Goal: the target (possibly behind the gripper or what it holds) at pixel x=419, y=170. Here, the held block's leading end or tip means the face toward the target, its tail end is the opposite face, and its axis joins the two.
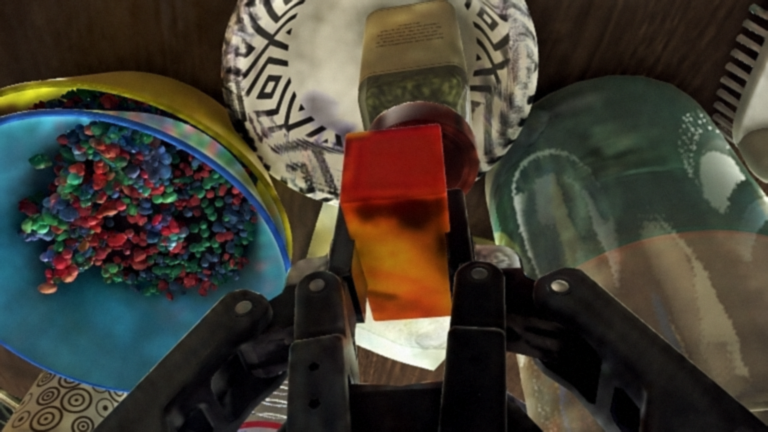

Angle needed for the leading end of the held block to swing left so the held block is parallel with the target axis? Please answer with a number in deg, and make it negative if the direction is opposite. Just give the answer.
-1

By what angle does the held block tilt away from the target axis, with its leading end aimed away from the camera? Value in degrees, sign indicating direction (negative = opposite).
-5

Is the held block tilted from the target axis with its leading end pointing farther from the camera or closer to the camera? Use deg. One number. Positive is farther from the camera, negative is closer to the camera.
-5

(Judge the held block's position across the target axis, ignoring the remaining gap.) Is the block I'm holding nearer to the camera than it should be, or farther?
It's nearer than it should be.
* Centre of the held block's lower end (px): [403, 196]
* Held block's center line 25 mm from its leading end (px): [404, 255]
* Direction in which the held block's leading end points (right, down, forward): [0.01, -0.73, 0.68]
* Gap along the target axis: 23.4 mm
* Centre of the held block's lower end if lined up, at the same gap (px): [421, 211]
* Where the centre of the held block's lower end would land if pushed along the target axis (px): [403, 155]
